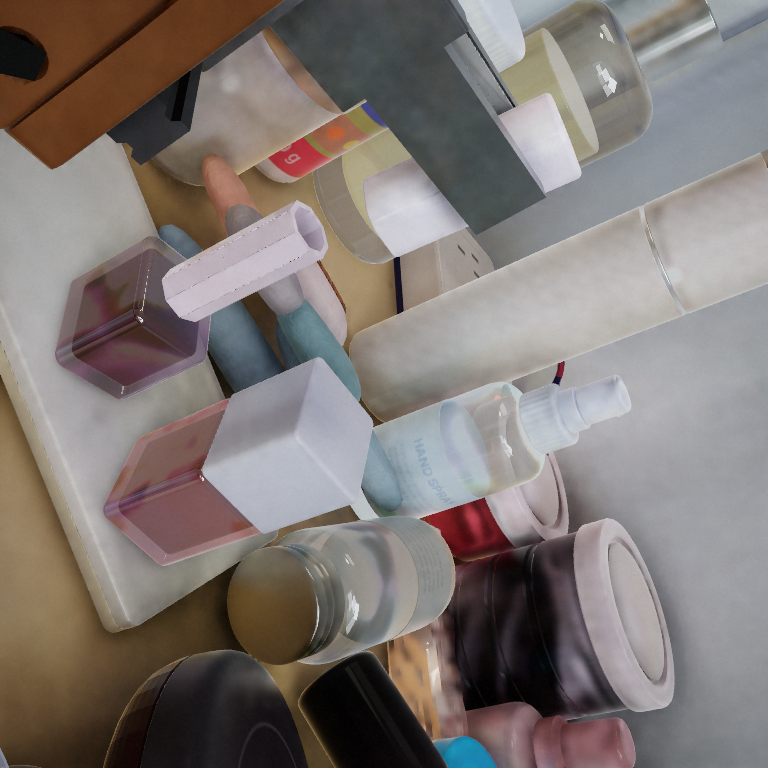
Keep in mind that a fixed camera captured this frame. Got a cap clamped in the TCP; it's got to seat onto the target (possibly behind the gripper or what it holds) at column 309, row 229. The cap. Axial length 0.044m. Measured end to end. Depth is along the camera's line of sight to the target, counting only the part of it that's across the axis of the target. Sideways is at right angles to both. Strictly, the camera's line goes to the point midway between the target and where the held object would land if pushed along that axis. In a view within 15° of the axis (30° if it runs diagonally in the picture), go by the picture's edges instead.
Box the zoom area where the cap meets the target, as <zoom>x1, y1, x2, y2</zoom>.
<zoom>200, 20, 640, 460</zoom>
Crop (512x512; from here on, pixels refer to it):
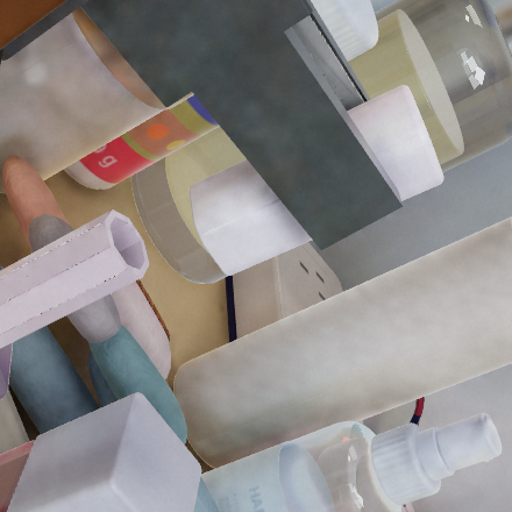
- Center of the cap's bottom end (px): [209, 231]
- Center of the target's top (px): [127, 243]
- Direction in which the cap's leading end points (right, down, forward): [-0.89, 0.34, 0.31]
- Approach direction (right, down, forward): [-0.83, 0.34, 0.43]

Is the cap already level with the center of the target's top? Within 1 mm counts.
No
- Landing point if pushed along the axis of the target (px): [141, 266]

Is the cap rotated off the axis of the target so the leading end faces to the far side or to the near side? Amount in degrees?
Near side, 7 degrees

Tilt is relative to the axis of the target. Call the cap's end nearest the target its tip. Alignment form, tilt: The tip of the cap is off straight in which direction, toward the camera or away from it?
The tip is off straight by 7° toward the camera.

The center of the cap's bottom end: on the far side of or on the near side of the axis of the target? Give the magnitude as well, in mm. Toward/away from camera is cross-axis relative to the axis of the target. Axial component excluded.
Far side, 0.7 mm

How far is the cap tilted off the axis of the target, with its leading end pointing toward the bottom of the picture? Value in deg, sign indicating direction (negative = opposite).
-3

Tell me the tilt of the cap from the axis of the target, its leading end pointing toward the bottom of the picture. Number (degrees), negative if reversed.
-3
